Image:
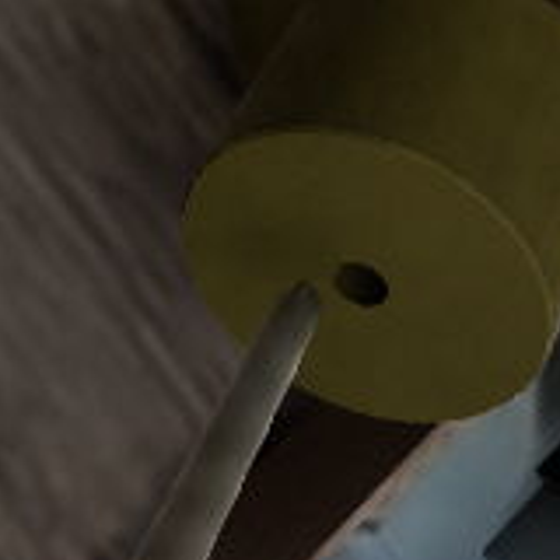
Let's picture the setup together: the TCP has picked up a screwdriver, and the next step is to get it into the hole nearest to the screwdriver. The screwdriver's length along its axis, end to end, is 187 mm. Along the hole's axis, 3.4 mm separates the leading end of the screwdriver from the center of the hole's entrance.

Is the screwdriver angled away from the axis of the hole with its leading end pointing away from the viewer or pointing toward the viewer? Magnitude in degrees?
away, 25.9 deg
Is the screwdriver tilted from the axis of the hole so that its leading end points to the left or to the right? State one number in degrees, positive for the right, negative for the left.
-1.0
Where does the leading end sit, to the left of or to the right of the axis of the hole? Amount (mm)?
left, 5 mm
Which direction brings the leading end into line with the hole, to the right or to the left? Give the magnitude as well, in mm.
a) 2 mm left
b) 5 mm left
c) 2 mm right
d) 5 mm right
d
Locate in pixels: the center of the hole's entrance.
(360, 284)
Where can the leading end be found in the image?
(308, 286)
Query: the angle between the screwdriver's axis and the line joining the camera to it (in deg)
24.2 deg
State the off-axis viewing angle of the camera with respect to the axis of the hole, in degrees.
49.4 deg
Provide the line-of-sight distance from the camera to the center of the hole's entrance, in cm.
21.2 cm
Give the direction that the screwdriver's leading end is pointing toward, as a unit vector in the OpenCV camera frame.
[0.18, -0.26, 0.95]
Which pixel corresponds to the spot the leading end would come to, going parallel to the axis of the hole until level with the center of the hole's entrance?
(320, 264)
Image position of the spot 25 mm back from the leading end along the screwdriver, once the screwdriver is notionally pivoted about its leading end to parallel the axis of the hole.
(211, 467)
